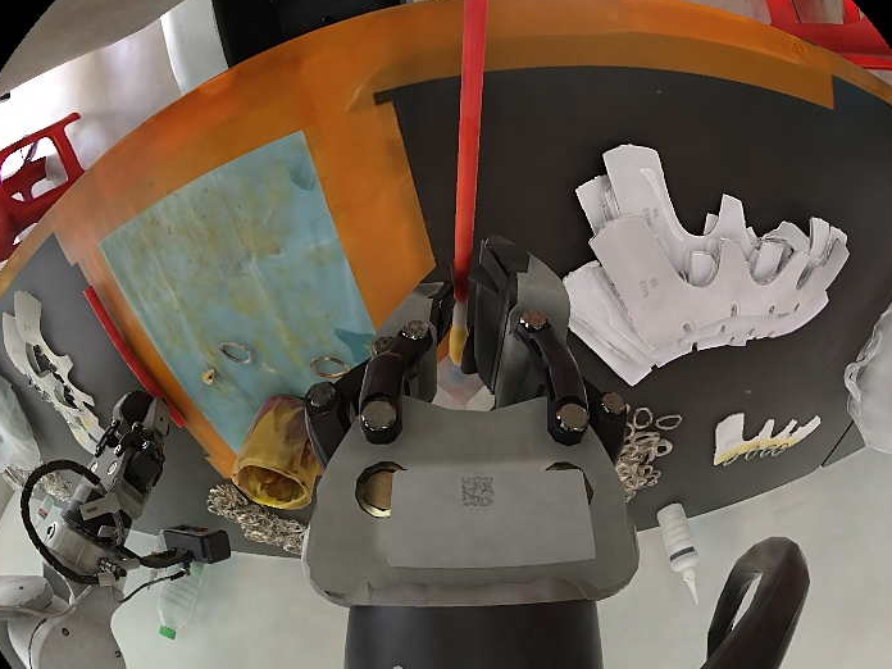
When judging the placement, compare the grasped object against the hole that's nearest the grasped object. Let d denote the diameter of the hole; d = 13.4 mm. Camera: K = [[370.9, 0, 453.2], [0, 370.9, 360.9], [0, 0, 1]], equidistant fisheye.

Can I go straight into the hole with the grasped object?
No. Swing the grasped object's back end 8° to the near side, pivoting on its leading end. Shift the grasped object 0.3 cm to the near side. Then slide it straight in.

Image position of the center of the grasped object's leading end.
(457, 365)

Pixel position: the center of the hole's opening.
(457, 376)

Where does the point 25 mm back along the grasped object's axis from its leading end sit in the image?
(459, 334)

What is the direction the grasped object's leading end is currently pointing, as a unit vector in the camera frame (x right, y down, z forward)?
[-0.02, 0.61, 0.80]

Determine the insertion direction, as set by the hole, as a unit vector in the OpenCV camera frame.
[-0.01, 0.50, 0.87]

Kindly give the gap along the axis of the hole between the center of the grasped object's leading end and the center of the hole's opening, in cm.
0.6 cm

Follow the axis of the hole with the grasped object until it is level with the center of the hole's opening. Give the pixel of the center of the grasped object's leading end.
(457, 370)

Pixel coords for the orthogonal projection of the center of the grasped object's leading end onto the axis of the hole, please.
(457, 371)
